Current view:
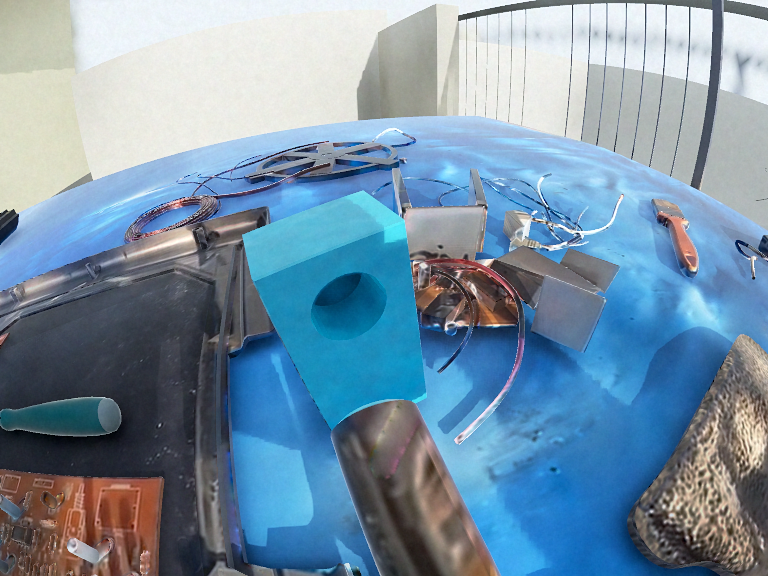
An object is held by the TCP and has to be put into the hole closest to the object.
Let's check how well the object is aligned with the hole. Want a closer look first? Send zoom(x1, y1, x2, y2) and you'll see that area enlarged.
zoom(240, 170, 630, 560)
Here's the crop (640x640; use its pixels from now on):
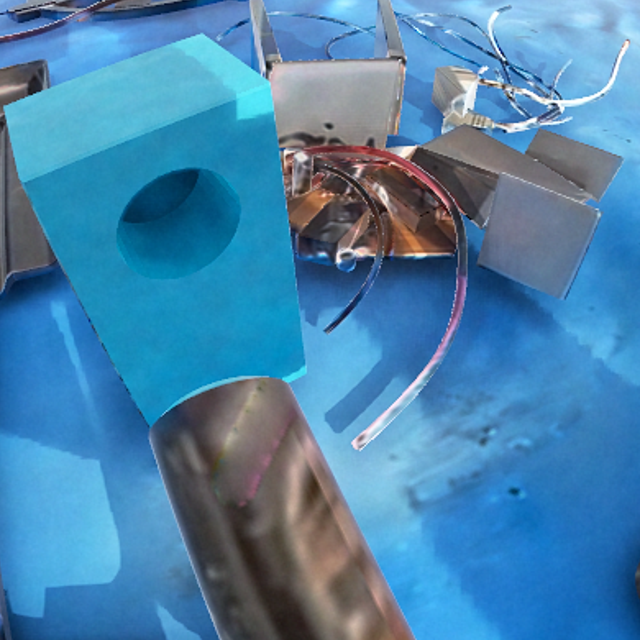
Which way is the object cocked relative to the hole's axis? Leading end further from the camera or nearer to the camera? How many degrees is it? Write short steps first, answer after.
If it were straight, the object would be seen about 58° from end-on
It's seen about 68° from end-on
Its rear end leans 68 - 58 = 10° further from the camera, so its leading end points nearer to the camera
=> 10° nearer
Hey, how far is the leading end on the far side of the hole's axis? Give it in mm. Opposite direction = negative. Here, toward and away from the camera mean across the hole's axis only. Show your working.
Leading end at [217, 405], hole at [180, 227]
Gap along the axis ≈ 29.0 mm
Pushed straight in, it lands at [138, 258]
Its miss has a component of 6.0 px further from the camera
Scale that way ≈ 5.05 px/mm
Offset = 6.0 / 5.05 = 1.2 mm
=> +1.2
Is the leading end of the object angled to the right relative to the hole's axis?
Yes
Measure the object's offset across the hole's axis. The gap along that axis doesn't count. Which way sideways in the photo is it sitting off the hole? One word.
left
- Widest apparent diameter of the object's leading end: 149 px
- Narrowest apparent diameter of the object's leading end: 55 px
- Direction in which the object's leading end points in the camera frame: [-0.35, -0.67, 0.65]
